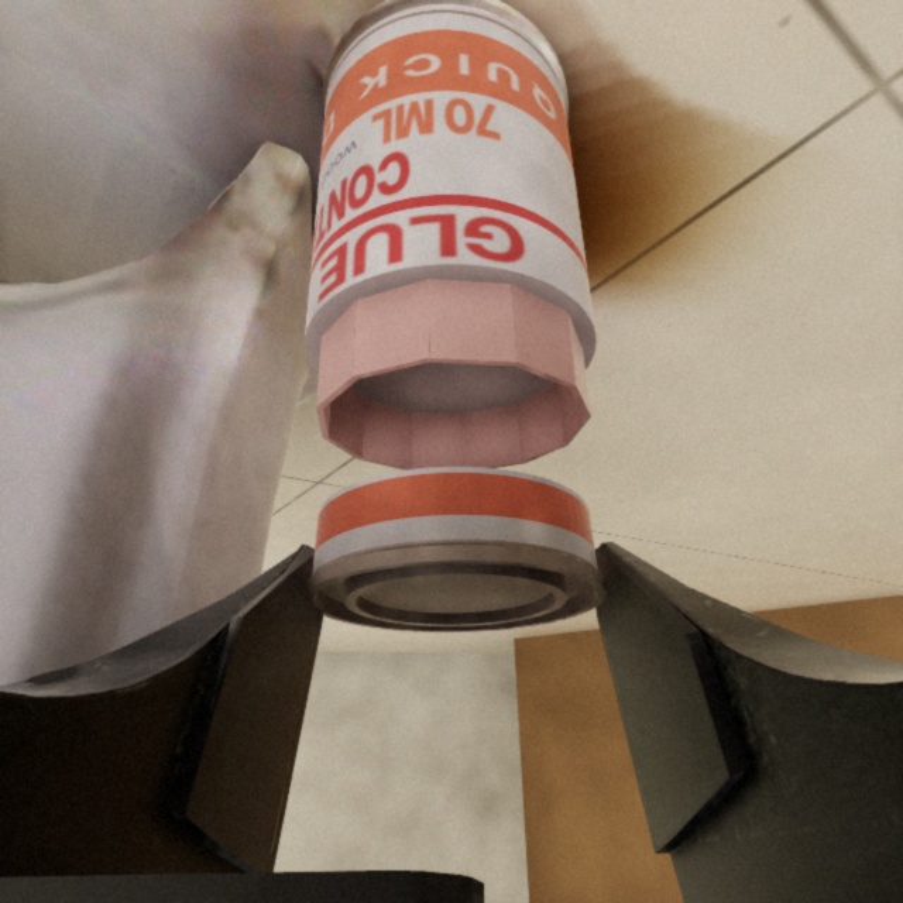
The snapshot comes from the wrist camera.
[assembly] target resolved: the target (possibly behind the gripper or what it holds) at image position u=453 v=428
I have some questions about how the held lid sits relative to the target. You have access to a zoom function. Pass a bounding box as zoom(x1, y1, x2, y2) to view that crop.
zoom(210, 290, 660, 740)
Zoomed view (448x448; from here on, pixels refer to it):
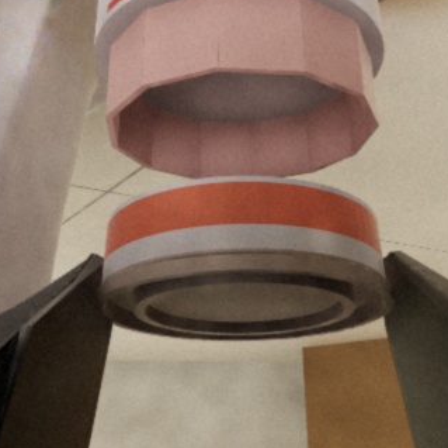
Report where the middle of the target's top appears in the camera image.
(241, 137)
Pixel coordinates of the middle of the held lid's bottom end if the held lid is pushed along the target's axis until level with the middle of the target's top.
(241, 174)
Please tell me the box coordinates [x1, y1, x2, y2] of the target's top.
[105, 68, 377, 181]
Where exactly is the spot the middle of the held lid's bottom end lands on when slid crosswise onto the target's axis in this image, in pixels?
(243, 206)
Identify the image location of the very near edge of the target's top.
(240, 66)
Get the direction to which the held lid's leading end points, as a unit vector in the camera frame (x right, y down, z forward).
[-0.02, -0.88, 0.47]
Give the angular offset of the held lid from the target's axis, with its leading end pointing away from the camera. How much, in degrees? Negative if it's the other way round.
6
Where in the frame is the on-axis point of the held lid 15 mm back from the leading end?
(244, 292)
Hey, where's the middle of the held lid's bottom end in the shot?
(243, 234)
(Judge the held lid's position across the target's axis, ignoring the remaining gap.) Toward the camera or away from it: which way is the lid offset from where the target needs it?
Away
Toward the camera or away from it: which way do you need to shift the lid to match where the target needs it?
Toward
